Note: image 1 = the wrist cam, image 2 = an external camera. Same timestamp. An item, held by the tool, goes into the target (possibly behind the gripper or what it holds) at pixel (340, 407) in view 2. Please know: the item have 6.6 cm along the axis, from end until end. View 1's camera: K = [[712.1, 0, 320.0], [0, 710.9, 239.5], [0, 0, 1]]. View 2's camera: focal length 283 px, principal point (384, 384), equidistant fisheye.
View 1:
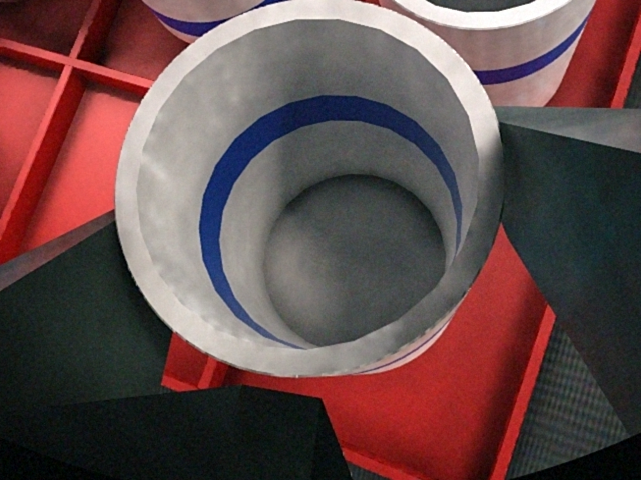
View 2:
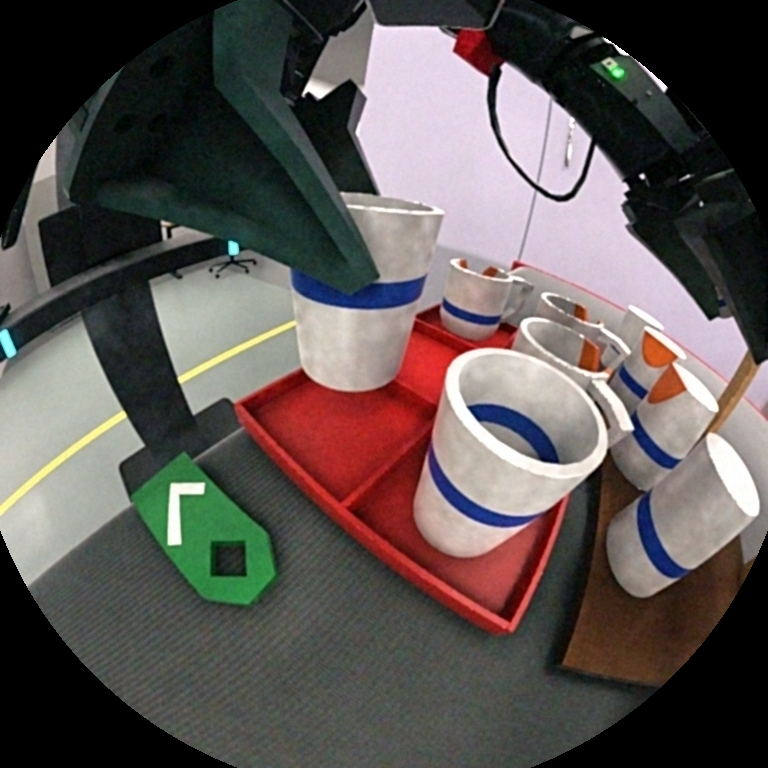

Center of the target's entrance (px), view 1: (385, 303)
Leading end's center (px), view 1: (359, 272)
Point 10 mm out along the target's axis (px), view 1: (380, 299)
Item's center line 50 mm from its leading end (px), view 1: (321, 208)
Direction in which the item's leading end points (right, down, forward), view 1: [0.17, 0.24, 0.96]
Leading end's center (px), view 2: (351, 356)
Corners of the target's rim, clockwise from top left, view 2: (240, 403), (343, 350), (442, 408), (340, 503)
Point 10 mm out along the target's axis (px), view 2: (341, 392)
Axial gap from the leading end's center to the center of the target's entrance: 30.2 mm
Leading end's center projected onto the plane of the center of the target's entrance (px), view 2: (348, 406)
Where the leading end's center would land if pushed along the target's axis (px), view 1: (378, 290)
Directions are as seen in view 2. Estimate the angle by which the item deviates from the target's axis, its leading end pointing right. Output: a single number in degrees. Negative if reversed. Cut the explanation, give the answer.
-1
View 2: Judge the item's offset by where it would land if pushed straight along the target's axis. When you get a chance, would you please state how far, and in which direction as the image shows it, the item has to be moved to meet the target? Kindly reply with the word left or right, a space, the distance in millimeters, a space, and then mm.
left 4.0 mm
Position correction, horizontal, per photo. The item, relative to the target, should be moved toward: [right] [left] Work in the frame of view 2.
Left
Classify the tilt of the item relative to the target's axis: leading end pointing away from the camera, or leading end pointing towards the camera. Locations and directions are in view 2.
Away
